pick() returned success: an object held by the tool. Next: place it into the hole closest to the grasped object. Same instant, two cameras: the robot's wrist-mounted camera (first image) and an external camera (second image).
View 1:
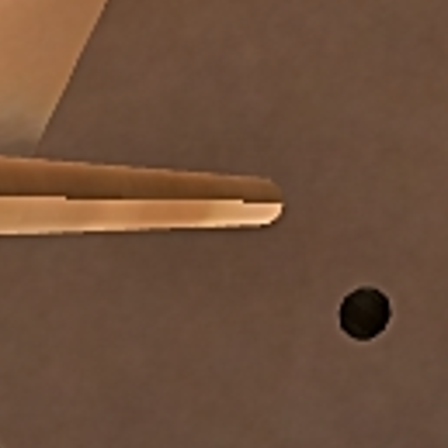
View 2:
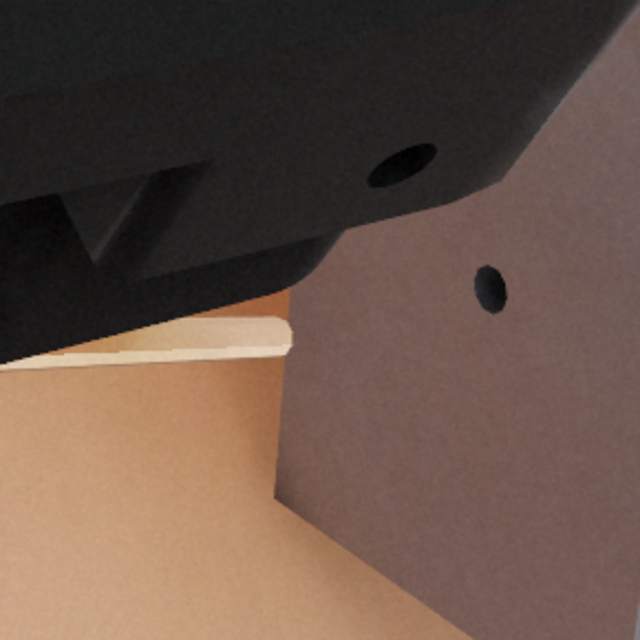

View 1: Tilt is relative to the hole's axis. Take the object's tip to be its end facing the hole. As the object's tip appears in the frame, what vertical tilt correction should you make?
Tip tilted down

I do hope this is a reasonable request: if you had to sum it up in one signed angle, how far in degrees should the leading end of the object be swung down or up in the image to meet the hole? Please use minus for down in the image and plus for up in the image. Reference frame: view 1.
-18°

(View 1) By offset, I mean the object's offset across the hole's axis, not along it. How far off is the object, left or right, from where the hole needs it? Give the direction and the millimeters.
0.6 mm right

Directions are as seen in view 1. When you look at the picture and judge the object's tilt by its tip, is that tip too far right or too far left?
The tip is too far left.

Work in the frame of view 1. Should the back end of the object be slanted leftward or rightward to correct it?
It should be slanted leftward.

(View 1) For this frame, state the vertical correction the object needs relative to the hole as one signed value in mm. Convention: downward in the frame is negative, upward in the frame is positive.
-2.8 mm
